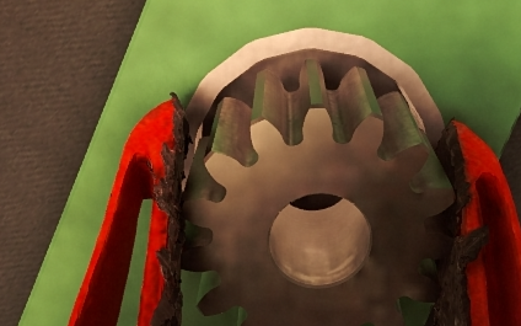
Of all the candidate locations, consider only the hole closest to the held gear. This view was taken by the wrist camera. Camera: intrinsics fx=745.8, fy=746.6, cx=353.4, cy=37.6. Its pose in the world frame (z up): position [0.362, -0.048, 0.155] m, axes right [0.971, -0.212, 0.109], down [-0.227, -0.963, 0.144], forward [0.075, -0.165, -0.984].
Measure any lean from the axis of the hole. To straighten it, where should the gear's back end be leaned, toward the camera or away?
It should be leaned toward the camera.
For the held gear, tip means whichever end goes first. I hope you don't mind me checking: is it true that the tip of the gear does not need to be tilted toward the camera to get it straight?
Yes
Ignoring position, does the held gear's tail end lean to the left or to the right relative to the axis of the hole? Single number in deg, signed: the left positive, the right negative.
2
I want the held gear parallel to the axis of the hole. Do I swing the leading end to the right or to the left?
left
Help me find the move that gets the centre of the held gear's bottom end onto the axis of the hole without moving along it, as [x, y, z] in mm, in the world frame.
[0.1, 0.3, 0.0]
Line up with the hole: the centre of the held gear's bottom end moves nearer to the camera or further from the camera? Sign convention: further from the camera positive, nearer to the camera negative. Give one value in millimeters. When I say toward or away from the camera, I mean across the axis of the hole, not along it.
-0.3
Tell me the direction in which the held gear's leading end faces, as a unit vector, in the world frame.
[0.04, 0.09, -1.00]
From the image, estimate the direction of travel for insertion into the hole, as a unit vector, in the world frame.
[0.00, 0.00, -1.00]
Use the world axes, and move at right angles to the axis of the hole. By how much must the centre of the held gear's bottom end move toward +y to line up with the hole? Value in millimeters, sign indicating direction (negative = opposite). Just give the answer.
0.3
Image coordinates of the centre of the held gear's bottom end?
(313, 171)
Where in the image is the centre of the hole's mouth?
(312, 165)
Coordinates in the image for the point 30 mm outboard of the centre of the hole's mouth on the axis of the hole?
(324, 230)
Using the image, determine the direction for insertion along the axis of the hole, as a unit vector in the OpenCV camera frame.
[-0.11, -0.14, 0.98]
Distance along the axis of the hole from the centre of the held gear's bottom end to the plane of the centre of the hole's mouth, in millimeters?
2.7 mm
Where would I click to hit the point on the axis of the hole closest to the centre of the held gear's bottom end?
(313, 170)
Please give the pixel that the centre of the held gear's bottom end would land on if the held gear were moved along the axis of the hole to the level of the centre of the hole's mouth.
(312, 167)
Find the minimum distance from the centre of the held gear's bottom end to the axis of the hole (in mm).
0.3
